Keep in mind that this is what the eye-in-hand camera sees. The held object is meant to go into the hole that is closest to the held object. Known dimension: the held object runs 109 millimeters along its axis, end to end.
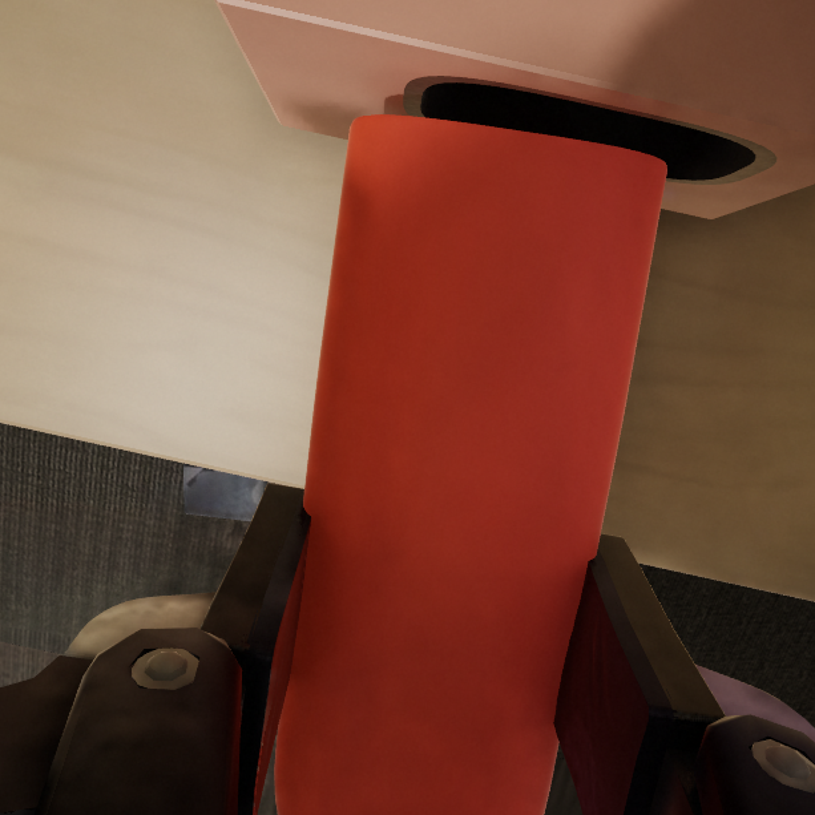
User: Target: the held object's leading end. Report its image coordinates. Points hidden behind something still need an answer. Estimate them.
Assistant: (504,152)

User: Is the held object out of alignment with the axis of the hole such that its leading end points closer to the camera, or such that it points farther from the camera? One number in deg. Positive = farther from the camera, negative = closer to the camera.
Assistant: -1

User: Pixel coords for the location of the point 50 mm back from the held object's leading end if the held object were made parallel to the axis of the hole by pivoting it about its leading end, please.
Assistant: (424,519)

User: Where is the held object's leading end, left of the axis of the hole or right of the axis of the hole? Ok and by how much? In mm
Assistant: left, 9 mm

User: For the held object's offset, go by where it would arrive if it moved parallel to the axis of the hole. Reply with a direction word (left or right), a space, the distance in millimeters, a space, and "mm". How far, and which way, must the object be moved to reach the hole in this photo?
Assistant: right 9 mm

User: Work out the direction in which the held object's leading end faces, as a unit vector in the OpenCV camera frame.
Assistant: [0.14, -0.99, -0.09]

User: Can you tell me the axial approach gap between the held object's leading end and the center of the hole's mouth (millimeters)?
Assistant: 5 mm

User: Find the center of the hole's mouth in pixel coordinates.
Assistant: (580,136)

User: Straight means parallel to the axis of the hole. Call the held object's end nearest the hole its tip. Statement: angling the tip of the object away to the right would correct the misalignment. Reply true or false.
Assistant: true

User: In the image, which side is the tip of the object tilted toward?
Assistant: Left

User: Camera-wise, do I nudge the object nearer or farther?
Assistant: farther

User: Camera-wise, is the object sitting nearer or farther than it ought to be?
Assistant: nearer

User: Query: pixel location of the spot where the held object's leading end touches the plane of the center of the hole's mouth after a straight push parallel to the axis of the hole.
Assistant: (512,115)

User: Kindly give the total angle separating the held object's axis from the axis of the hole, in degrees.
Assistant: 4 degrees
